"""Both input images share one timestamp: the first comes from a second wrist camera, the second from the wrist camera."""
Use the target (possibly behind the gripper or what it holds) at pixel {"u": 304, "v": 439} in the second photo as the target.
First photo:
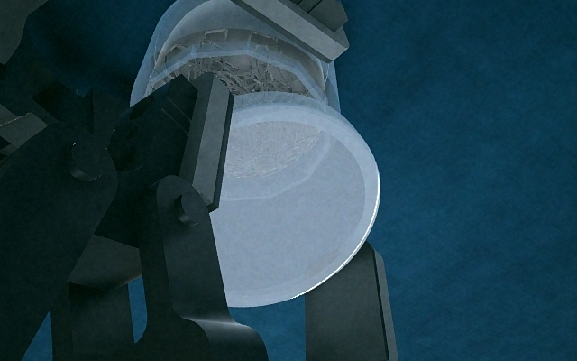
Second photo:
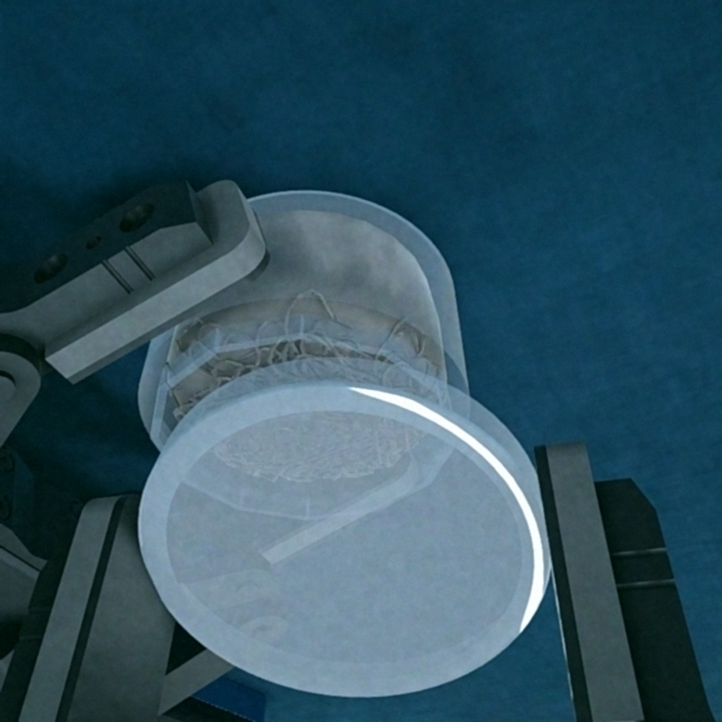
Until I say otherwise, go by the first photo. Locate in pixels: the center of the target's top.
(235, 134)
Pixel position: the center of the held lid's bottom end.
(260, 201)
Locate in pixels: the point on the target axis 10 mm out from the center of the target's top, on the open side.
(232, 158)
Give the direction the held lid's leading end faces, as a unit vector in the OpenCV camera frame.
[-0.26, -0.52, 0.81]
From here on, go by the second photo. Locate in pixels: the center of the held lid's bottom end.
(345, 528)
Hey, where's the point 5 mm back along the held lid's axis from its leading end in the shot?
(342, 551)
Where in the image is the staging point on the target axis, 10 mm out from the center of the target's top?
(302, 488)
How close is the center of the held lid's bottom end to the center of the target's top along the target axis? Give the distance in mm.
20.8 mm
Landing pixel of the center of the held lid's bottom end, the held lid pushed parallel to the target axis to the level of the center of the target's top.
(347, 421)
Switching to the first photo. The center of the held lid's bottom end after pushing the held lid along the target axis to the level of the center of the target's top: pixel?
(263, 148)
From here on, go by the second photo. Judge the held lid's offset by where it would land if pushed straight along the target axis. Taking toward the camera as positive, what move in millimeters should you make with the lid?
-5.7 mm
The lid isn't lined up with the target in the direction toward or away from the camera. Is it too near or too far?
Too near
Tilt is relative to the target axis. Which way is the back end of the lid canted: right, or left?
It's canted left.
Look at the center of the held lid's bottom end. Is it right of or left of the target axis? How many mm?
right, 7.2 mm
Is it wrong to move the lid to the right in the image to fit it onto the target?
Yes
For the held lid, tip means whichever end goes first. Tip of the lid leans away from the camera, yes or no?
Yes
